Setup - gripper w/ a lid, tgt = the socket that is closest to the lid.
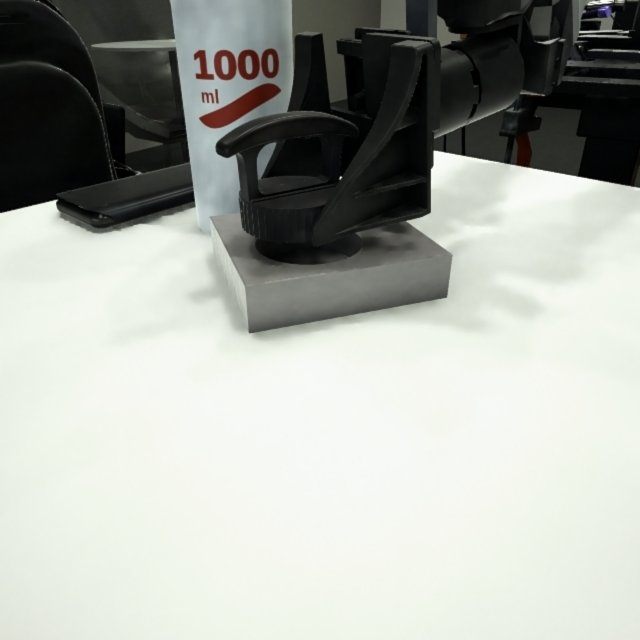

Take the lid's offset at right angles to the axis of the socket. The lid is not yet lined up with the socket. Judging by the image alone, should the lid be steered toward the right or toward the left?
Toward the right
